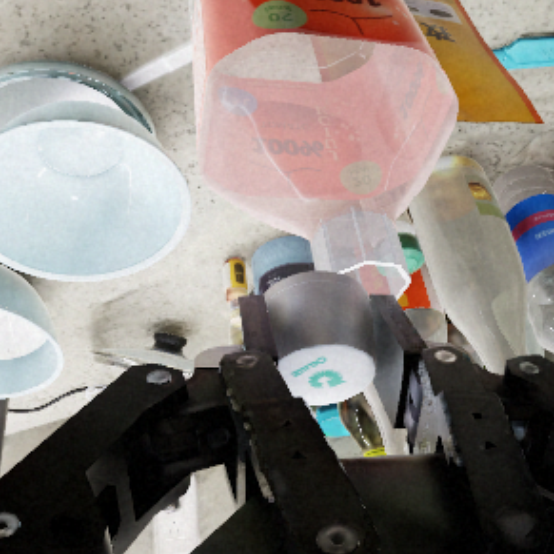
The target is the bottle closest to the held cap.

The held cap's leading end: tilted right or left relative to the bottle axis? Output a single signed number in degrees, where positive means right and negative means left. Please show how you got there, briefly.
Leading end at (313, 309)
20 mm back along its center line: (321, 367)
If it were straight, that would be at (323, 372)
The difference has a component of 1.0 px left
At about 3.72 px/mm, that's 1.0 / 3.72 = 0.3 mm
Its tail end leans asin(0.3 / 20) = 1° that way, so its leading end points right
Answer: 1
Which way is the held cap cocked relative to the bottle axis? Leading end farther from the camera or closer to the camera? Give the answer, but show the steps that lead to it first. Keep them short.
If it were straight, the held cap would be seen about 59° from end-on
It's seen about 51° from end-on
Its tail end leans 59 - 51 = 8° closer to the camera, so its leading end points farther from the camera
Answer: farther
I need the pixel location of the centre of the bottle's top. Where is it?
(365, 288)
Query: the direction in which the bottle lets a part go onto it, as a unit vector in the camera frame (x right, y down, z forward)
[-0.06, -0.86, 0.50]
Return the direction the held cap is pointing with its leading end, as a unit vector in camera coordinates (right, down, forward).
[-0.01, -0.79, 0.61]
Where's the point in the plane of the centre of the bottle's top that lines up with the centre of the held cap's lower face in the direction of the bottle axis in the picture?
(310, 294)
